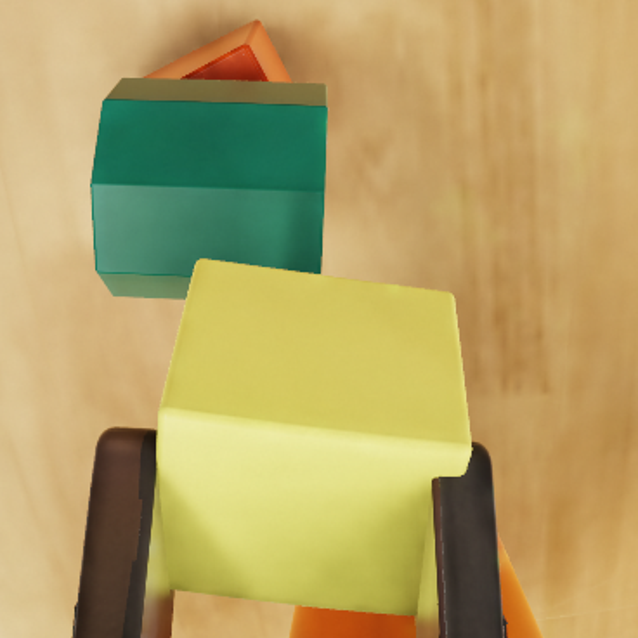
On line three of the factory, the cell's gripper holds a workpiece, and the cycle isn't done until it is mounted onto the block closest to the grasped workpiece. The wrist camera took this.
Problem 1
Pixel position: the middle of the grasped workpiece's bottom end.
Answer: (310, 368)
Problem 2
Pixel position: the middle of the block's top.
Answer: (206, 234)
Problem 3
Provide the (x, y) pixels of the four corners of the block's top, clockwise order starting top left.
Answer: (89, 179), (326, 190), (321, 286), (94, 275)
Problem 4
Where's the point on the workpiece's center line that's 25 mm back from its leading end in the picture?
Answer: (305, 486)
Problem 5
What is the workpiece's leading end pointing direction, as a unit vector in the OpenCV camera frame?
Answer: [-0.02, -0.43, 0.90]
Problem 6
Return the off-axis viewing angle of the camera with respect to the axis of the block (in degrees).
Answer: 24 degrees
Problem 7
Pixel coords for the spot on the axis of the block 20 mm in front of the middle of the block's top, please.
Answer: (190, 289)
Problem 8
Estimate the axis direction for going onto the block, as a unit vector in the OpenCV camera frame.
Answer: [-0.03, -0.40, 0.91]
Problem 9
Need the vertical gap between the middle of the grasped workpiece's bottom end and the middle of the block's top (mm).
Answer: 28.3 mm
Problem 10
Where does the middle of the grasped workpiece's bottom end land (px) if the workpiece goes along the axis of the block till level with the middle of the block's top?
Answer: (313, 277)
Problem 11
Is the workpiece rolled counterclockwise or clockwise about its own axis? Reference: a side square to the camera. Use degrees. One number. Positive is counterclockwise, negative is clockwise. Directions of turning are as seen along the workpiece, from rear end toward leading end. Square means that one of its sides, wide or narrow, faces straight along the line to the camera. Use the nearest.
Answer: -6
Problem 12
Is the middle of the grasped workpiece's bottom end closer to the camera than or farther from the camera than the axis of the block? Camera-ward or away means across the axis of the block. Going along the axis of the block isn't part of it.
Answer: Farther
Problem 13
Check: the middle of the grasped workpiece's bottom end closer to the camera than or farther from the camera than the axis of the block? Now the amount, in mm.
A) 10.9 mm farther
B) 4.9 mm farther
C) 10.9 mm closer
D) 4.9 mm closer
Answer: B
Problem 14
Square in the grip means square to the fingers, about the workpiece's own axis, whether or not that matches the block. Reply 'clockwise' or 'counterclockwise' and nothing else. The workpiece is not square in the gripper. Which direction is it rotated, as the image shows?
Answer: clockwise
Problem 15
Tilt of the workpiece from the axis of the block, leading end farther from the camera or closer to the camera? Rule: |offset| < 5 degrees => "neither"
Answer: neither
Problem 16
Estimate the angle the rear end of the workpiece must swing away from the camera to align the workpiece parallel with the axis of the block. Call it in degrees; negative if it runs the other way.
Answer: -2
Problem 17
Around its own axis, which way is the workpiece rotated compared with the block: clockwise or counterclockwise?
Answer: Clockwise
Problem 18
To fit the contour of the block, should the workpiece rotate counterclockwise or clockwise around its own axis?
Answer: Counterclockwise
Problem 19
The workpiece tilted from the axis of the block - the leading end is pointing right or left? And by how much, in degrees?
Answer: 0 degrees
